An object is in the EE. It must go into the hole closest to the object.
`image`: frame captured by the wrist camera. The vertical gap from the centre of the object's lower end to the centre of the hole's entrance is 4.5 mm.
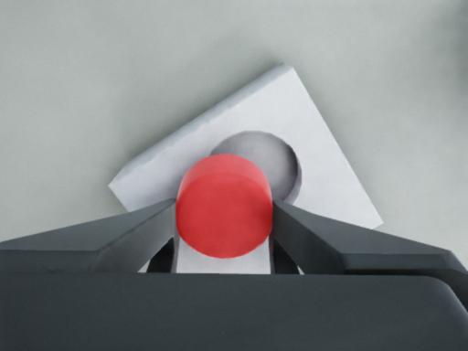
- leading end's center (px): [224, 196]
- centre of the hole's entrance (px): [252, 179]
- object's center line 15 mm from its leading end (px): [224, 219]
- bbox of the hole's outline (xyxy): [202, 130, 301, 224]
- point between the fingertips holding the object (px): [224, 217]
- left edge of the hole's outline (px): [202, 182]
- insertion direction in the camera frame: [-0.01, -0.30, 0.95]
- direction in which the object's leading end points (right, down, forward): [0.00, -0.40, 0.91]
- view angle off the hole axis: 18 degrees
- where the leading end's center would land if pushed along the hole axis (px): [225, 192]
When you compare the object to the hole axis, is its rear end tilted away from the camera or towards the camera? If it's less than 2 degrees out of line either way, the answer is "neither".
away
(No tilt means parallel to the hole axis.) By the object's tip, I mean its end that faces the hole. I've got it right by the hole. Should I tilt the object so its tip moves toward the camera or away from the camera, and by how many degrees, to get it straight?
Tip away from the camera, 6°
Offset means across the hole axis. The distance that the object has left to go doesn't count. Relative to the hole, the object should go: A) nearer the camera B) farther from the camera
A
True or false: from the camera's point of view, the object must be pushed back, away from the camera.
False
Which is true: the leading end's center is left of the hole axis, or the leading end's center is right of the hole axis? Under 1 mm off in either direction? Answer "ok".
left
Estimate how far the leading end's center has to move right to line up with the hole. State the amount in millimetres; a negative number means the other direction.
10
